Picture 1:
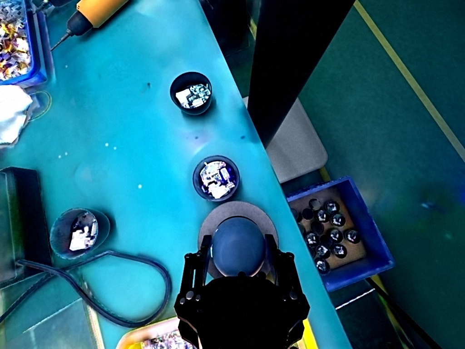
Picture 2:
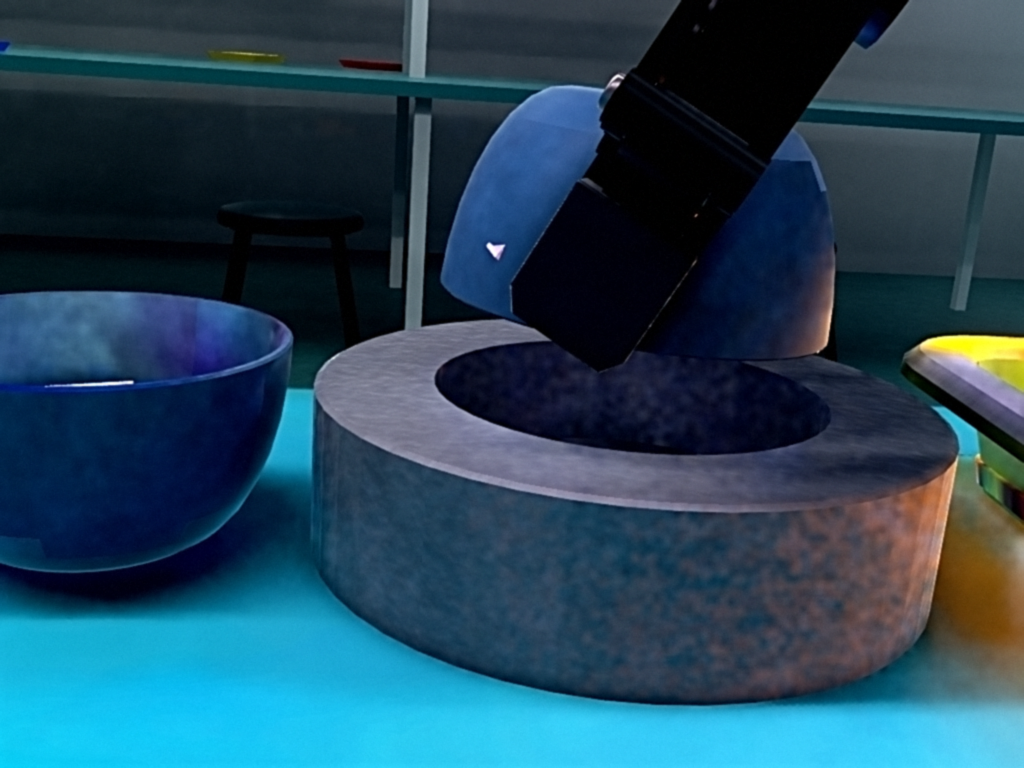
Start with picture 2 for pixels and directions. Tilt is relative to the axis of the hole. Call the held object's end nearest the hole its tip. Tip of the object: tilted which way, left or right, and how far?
4° to the left

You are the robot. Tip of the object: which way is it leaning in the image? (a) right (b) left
b

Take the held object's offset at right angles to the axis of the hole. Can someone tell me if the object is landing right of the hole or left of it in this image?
It's landing left of it.

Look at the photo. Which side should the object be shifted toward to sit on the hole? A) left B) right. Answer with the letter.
B
